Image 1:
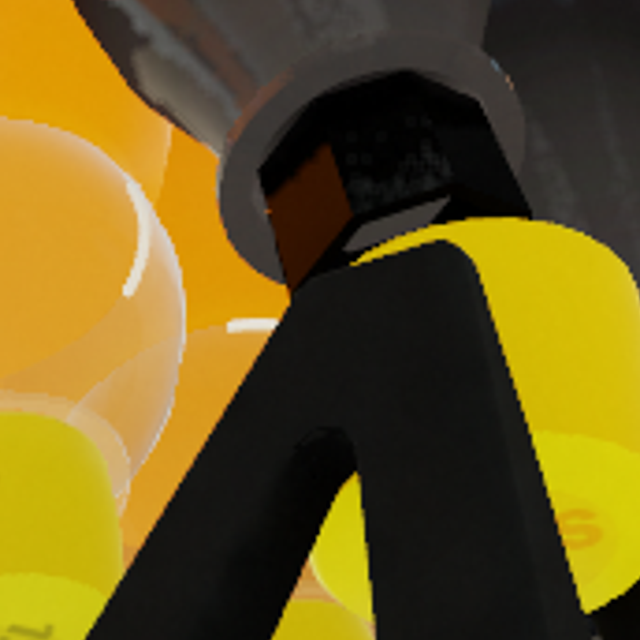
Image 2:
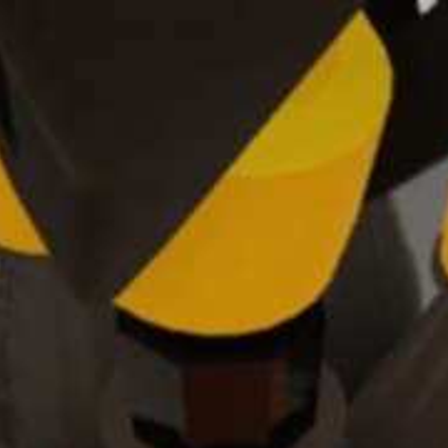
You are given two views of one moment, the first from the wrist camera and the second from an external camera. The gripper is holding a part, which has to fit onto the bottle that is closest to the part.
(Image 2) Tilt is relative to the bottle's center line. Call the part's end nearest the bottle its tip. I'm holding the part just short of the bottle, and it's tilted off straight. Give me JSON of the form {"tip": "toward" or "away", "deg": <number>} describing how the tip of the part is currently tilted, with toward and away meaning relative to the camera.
{"tip": "away", "deg": 13}
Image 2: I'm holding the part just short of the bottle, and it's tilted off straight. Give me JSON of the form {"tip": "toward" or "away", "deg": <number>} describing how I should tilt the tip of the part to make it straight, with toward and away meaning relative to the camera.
{"tip": "toward", "deg": 13}
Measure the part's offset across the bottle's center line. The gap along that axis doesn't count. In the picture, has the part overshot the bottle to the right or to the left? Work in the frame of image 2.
It has overshot to the left.
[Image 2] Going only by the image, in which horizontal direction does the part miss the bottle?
Leftward
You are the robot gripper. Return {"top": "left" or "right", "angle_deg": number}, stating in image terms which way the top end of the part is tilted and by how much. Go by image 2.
{"top": "right", "angle_deg": 7}
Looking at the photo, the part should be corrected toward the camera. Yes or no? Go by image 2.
Yes
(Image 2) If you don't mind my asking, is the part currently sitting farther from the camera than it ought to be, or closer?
farther
